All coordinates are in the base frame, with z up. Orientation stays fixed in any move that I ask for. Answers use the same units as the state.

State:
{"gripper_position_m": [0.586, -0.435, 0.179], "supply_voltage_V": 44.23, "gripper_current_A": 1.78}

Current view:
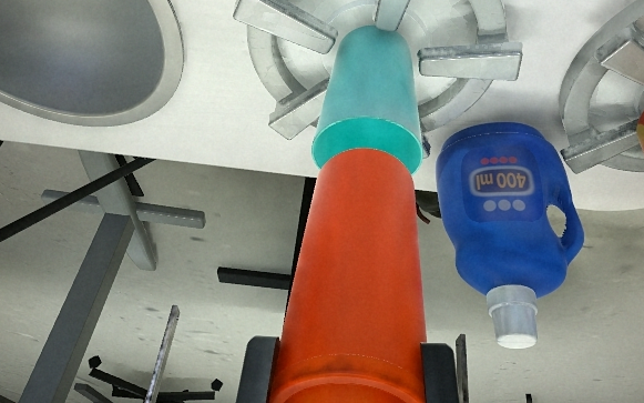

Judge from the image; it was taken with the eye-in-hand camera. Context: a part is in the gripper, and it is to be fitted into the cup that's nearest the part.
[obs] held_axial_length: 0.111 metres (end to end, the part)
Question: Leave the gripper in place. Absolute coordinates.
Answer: [0.586, -0.435, 0.179]
